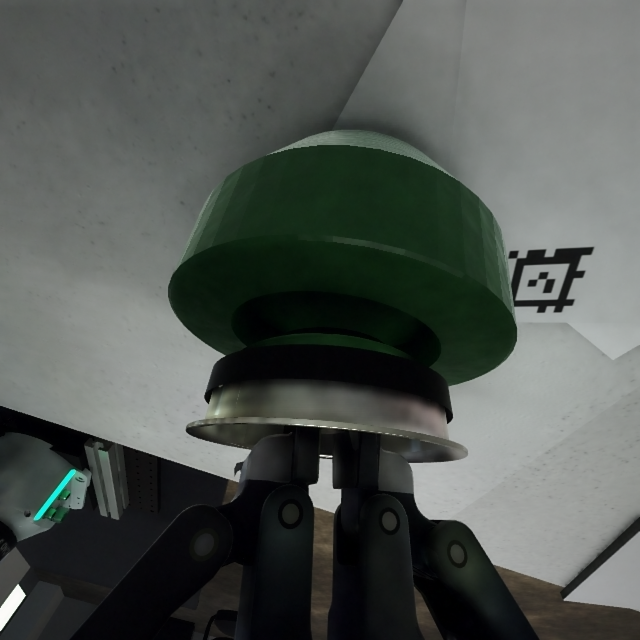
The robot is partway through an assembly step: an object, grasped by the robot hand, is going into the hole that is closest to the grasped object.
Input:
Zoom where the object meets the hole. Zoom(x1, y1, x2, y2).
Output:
zoom(100, 160, 480, 540)
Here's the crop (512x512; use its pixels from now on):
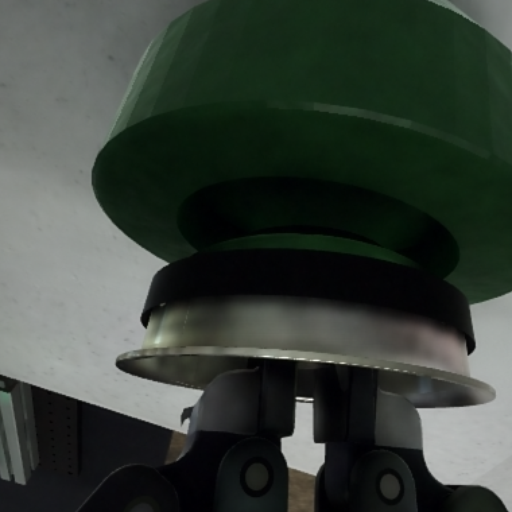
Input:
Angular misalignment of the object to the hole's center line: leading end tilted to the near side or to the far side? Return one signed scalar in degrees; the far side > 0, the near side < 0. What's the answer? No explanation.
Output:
1
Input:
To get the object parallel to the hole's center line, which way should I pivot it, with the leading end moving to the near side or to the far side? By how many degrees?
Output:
Near side, 1 deg
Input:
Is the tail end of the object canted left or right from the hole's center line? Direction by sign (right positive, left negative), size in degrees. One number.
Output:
4
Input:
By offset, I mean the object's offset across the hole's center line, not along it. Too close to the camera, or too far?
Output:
Too close.
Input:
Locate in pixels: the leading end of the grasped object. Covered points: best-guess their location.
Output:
[310, 261]
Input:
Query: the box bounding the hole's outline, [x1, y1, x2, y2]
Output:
[176, 176, 460, 295]
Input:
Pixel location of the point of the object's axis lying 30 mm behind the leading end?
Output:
[301, 382]
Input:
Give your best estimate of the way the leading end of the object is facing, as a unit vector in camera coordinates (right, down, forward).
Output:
[0.08, -0.88, 0.46]
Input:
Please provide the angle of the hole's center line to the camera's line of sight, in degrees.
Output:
68 deg
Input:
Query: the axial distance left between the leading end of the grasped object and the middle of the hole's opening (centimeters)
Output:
0.50 cm
